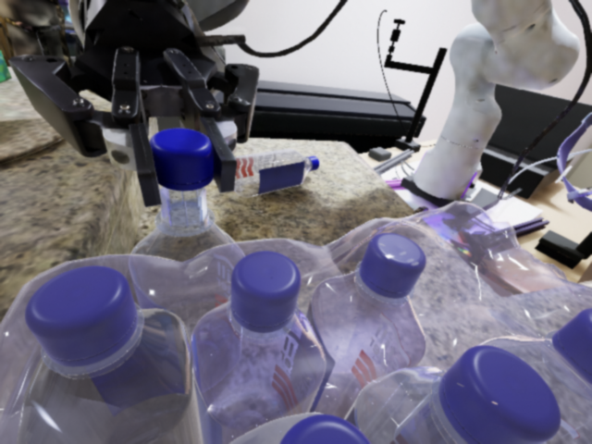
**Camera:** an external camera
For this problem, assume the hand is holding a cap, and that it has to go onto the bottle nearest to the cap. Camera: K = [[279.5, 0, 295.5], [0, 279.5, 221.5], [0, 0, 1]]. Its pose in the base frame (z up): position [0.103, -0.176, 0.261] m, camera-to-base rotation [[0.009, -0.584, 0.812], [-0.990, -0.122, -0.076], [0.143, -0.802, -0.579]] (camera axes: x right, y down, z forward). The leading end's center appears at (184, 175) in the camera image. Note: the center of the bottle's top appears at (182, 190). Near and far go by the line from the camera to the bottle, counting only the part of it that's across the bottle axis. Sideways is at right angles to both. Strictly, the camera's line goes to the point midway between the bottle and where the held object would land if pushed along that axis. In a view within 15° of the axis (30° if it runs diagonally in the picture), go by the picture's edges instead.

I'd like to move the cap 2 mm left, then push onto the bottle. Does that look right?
No. Swing the cap's top 5° away from the camera, pivoting on its leading end. Then make that move, and slide it straight on.
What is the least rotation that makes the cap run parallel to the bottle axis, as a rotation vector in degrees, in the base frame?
[-3, 5, 0]
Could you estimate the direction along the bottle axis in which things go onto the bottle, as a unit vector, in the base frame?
[0.00, 0.00, -1.00]
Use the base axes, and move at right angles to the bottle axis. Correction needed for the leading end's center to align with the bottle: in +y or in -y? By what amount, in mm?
2 mm +y
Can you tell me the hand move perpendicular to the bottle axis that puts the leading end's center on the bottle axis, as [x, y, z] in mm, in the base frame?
[-0.8, 1.5, 0.0]
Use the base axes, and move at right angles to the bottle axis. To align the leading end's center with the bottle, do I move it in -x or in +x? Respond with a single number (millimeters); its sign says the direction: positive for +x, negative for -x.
-1
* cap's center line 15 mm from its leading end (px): (182, 149)
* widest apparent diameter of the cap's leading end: 60 px
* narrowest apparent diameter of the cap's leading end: 30 px
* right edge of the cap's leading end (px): (213, 174)
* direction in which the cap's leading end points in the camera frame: [-0.19, 0.75, 0.64]
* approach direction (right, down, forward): [-0.14, 0.80, 0.58]
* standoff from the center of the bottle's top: 9 mm
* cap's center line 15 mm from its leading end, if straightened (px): (182, 148)
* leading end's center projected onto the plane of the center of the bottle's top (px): (186, 189)
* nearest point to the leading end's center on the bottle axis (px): (181, 175)
